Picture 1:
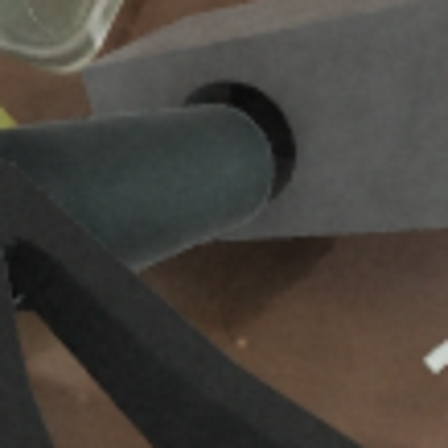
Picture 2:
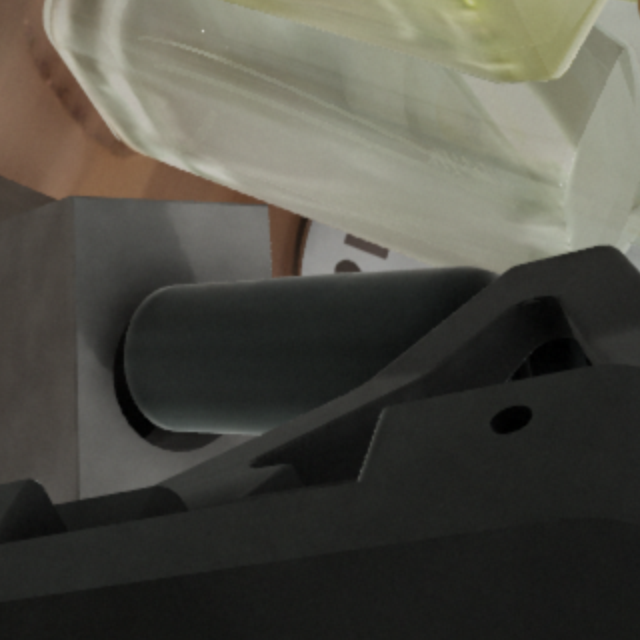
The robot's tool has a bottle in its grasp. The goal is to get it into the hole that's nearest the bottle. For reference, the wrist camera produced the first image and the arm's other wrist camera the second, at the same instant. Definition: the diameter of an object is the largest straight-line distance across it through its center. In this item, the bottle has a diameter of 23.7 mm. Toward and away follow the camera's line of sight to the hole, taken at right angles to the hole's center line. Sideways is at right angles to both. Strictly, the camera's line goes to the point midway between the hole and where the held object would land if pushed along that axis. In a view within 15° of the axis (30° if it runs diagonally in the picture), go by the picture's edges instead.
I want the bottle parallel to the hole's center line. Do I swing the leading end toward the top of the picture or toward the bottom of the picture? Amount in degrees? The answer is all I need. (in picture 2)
Down, 3°

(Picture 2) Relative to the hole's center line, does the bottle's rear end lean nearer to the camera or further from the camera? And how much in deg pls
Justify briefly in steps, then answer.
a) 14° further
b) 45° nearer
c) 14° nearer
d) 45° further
If it were straight, the bottle would be seen about 28° from end-on
It's seen about 42° from end-on
Its rear end leans 42 - 28 = 14° further from the camera, so its leading end points nearer to the camera
Answer: a

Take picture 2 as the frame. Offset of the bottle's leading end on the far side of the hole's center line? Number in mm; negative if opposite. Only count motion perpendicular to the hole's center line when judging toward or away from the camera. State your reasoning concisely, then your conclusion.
Picture 2: leading end at x=171, y=357, hole at x=179, y=374
Picture 1: leading end at x=218, y=166, hole at x=232, y=146
Let g be the gap along the axis, d the offset away from picture 2's camera, and s the offset downward in picture 2
s ≈ -2.9 mm
In picture 2 it looks -1.1 mm out along the axis: 0.48 g + 0.88 d + 0.01 s = -1.1
In picture 1 it looks 4.5 mm out along the axis: 0.52 g - 0.36 d - 0.77 s = 4.5
Solving: g = 2.6 mm, d = -2.6 mm
Answer: -2.6
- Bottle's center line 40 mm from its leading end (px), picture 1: x=104, y=197
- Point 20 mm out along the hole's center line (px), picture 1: x=185, y=186
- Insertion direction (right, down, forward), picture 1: [0.47, -0.38, 0.79]
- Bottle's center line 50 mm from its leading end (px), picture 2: x=409, y=354
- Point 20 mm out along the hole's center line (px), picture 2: x=240, y=369
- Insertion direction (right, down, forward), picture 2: [-0.45, 0.26, 0.85]
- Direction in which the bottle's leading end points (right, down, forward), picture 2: [-0.65, 0.19, 0.73]
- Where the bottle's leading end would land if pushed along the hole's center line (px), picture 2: x=164, y=358
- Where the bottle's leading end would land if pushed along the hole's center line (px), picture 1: x=223, y=162

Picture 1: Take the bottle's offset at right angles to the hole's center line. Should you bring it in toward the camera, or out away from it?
In toward the camera
